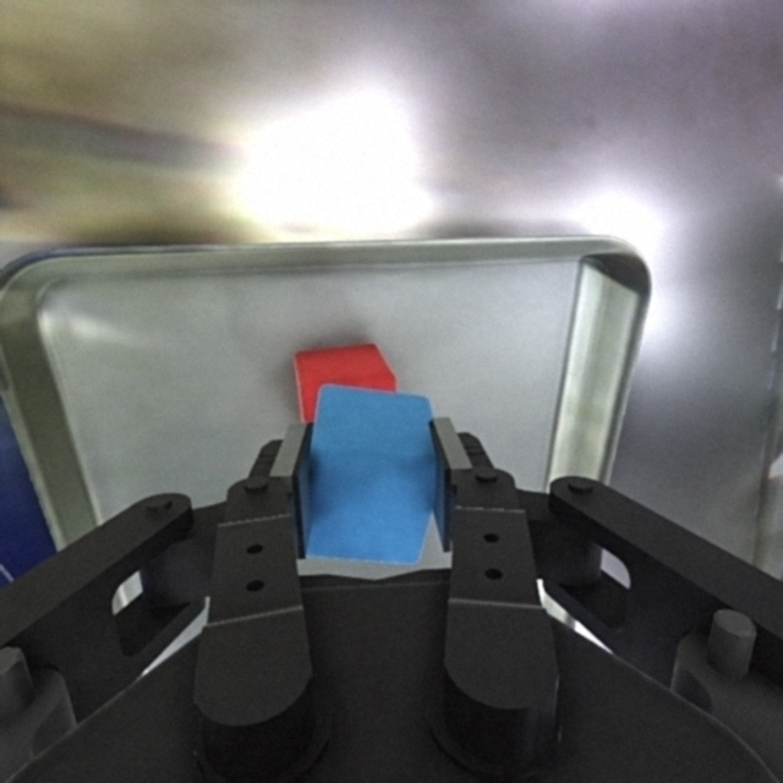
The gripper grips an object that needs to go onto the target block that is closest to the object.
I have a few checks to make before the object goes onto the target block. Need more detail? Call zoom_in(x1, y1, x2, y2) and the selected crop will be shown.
zoom_in(180, 280, 480, 580)
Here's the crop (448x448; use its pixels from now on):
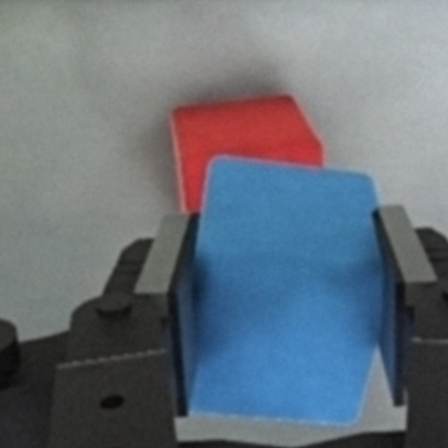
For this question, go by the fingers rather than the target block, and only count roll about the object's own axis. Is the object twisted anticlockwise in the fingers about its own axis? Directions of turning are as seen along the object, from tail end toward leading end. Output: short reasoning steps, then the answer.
Across its leading end, its midline runs from x=202, y=228 to x=357, y=246
Square in the fingers, that would run from x=202, y=240 to x=358, y=234
So it's rolled about 10° clockwise
Answer: no
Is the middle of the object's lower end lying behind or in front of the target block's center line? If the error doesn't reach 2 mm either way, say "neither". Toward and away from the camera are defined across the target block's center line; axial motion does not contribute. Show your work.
Leading end at x=280, y=237, target block at x=258, y=221
Gap along the axis ≈ 30.8 mm
Pushed straight on, it lands at x=256, y=174
Its miss has a component of 44.8 px toward the viewer
Scale that way ≈ 3.41 px/mm
Offset = 44.8 / 3.41 = 13.1 mm
Answer: in front
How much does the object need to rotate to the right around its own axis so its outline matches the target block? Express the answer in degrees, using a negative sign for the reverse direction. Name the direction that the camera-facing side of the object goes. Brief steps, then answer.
Across its leading end, its midline runs from x=202, y=228 to x=357, y=246
Matched to the target block, that would run from x=202, y=241 to x=358, y=234
So it's rolled about 11° to the right
Answer: -11
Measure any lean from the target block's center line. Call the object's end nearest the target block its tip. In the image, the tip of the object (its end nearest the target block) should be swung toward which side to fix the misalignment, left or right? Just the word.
left
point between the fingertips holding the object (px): x=286, y=267
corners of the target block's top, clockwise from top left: x=182, y=161, x=323, y=144, x=326, y=273, x=197, y=294
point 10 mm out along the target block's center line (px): x=265, y=241
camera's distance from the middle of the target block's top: 20.5 cm
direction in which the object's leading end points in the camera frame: [-0.05, -0.47, 0.88]
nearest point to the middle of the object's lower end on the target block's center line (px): x=282, y=289
